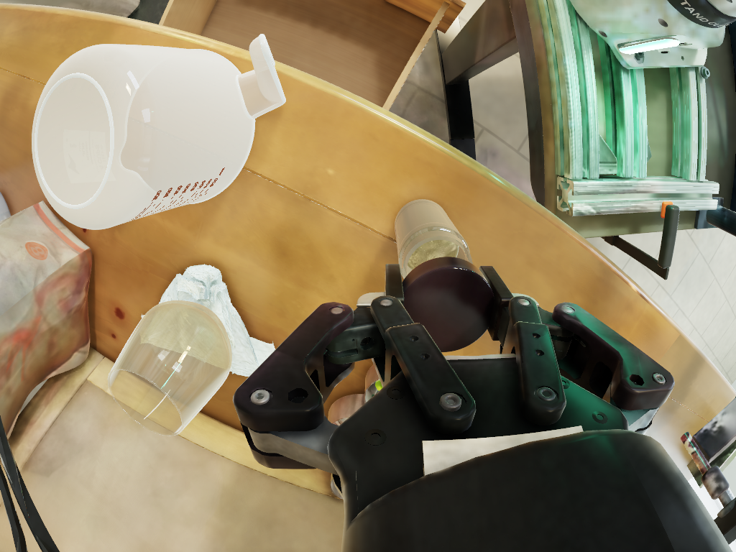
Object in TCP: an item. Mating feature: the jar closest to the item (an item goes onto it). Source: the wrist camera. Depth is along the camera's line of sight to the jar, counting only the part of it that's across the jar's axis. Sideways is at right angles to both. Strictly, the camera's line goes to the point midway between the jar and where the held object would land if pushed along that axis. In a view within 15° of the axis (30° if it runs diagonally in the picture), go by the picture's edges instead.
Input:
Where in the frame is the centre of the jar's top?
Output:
(438,270)
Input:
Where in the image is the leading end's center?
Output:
(443,300)
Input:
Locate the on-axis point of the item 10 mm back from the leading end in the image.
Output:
(447,311)
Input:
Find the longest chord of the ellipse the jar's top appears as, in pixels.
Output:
71 px
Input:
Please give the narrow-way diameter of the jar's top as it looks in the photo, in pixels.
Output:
64 px
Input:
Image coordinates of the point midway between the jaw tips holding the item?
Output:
(438,281)
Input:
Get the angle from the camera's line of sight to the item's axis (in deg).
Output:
30.8°
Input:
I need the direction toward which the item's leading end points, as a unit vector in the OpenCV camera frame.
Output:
[0.04, -0.42, 0.91]
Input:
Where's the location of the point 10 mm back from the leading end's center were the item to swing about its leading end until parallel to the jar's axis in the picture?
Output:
(447,311)
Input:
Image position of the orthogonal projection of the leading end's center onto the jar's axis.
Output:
(446,293)
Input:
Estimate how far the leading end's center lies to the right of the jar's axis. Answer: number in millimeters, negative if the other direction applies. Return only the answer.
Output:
-2.4
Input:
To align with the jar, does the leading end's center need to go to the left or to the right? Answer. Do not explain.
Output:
Right
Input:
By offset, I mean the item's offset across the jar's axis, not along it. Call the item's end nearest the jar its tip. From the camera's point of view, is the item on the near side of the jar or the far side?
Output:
The far side.
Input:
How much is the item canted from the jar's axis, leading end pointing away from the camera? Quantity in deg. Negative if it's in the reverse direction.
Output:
-0.1
